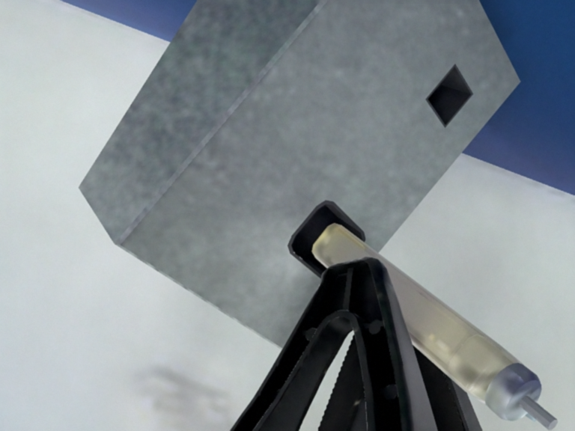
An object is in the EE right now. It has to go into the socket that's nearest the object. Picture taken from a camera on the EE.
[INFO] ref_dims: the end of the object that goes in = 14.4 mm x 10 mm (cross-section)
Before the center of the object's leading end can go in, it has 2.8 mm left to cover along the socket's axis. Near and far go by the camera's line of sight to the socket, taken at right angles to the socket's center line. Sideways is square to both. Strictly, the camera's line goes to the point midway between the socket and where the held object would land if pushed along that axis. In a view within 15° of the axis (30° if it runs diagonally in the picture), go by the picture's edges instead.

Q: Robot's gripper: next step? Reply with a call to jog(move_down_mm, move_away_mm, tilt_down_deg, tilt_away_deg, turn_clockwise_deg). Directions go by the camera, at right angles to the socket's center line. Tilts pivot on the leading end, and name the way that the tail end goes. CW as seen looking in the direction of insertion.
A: jog(0.2, 0.1, -1, 1, 4)
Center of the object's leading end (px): (334, 246)
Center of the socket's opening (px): (328, 242)
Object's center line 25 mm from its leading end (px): (397, 297)
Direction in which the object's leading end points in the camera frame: [-0.47, -0.40, 0.79]
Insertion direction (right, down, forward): [-0.50, -0.38, 0.78]
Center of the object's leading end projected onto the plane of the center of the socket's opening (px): (328, 241)
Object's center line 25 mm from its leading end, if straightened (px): (399, 295)
